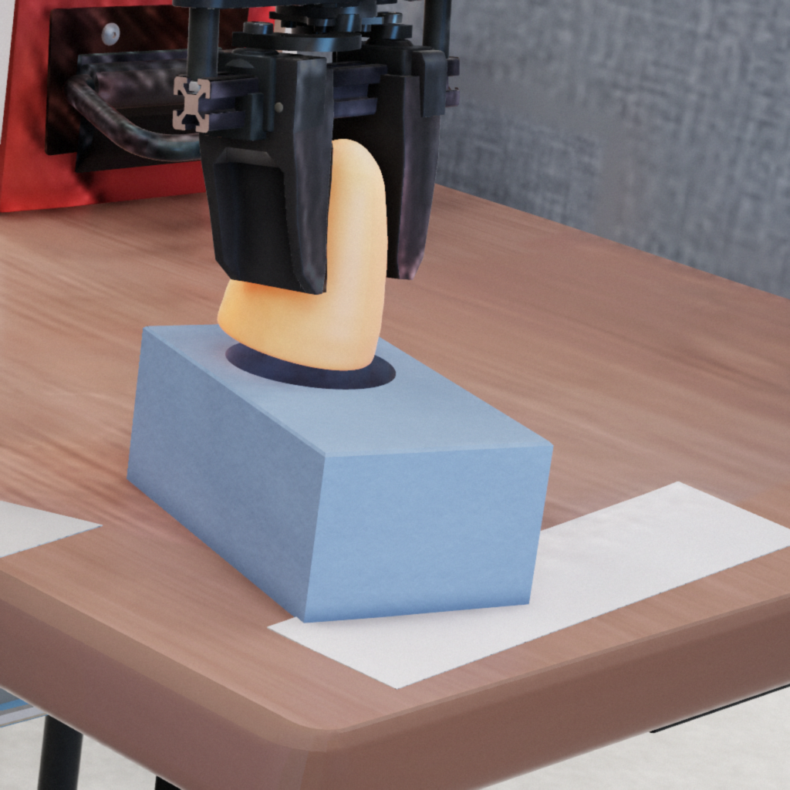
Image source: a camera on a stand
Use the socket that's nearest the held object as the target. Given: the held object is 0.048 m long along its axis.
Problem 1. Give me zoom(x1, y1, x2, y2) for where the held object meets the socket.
zoom(100, 110, 490, 500)
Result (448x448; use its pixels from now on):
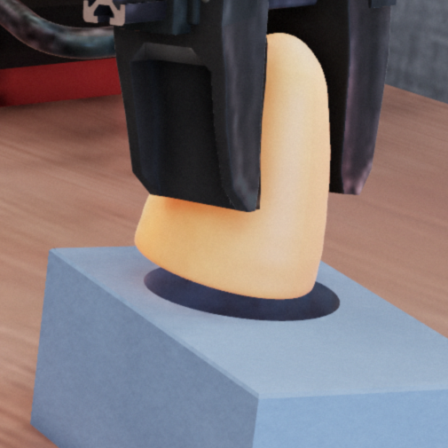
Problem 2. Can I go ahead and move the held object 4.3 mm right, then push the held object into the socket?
Not yet. Tilt the held object's rear end 8° left, pivoting on its bottom. Then make that move, and slide it straight in.
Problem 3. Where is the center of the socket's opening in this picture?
(242, 290)
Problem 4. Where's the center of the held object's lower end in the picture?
(223, 264)
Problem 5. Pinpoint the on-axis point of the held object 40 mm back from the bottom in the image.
(276, 72)
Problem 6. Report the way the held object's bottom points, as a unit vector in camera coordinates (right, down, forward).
[-0.27, 0.91, 0.31]
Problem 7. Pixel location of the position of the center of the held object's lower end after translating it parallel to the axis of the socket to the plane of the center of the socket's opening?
(220, 287)
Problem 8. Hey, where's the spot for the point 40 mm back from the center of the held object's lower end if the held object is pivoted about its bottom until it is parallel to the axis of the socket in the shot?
(248, 65)
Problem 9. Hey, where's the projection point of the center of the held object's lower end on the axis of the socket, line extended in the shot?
(245, 267)
